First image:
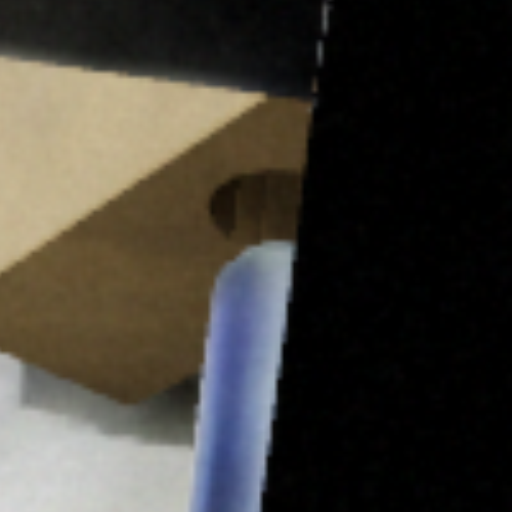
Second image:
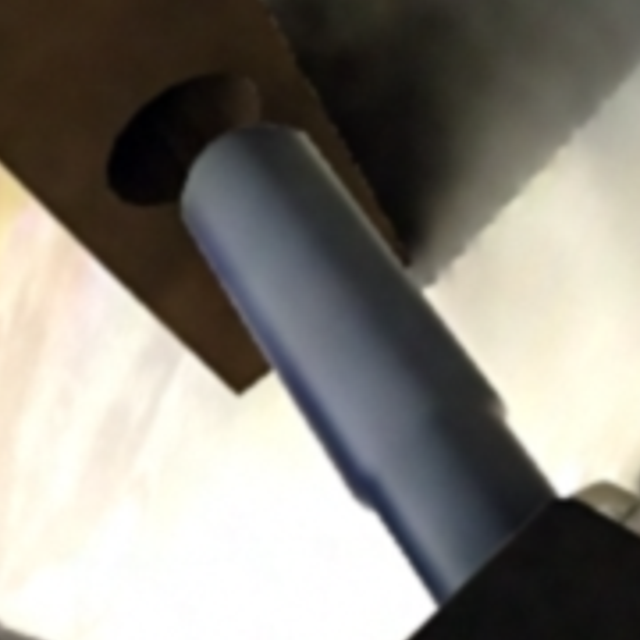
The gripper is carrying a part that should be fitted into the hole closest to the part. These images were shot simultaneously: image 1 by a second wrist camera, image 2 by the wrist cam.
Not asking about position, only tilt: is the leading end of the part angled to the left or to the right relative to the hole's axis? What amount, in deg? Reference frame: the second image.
right, 3°

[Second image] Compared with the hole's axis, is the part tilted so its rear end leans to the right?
no

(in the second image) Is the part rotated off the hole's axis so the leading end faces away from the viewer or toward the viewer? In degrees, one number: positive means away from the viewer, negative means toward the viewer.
6

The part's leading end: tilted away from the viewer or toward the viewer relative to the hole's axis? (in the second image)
away

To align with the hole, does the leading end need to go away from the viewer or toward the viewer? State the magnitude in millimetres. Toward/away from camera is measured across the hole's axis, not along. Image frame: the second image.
toward, 3.5 mm
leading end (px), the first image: [288, 275]
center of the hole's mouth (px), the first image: [295, 219]
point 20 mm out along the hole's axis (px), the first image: [269, 425]
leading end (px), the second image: [238, 166]
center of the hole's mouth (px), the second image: [184, 141]
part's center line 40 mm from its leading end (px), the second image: [469, 508]
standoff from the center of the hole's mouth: 3.2 mm
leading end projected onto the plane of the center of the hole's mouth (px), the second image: [220, 143]
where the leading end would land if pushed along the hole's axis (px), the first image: [292, 243]

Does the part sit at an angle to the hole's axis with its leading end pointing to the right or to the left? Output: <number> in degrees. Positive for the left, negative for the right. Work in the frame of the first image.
1
